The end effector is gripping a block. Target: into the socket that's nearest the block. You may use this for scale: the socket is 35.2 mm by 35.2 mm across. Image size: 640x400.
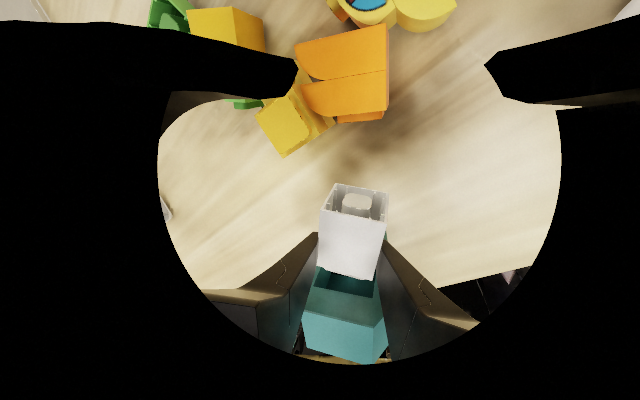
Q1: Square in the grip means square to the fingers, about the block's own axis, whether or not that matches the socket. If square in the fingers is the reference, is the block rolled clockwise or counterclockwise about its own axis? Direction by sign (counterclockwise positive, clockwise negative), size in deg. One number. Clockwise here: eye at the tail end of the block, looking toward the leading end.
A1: -9.9
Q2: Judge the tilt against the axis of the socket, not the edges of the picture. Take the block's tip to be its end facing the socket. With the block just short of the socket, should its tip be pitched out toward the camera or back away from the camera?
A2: Out toward the camera
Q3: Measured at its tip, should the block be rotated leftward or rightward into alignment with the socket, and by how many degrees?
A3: Rightward, 8.3°
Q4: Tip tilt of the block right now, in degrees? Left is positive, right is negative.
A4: +8.3°
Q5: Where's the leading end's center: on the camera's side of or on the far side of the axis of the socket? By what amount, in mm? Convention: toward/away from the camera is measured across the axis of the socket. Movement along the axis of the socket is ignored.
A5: 0 mm
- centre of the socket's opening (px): [347, 269]
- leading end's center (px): [347, 259]
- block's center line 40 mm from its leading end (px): [356, 205]
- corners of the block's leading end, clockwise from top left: [332, 240], [371, 250], [366, 281], [321, 269]
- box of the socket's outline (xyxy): [312, 248, 377, 298]
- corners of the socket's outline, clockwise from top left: [328, 248], [377, 255], [372, 298], [312, 286]
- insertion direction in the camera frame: [0.09, 0.88, 0.46]
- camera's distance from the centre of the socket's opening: 14.8 cm
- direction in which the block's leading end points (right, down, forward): [-0.05, 0.86, 0.51]
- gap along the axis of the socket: 9 mm
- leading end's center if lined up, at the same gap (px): [347, 259]
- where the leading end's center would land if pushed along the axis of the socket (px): [348, 269]
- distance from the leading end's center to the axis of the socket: 0 mm
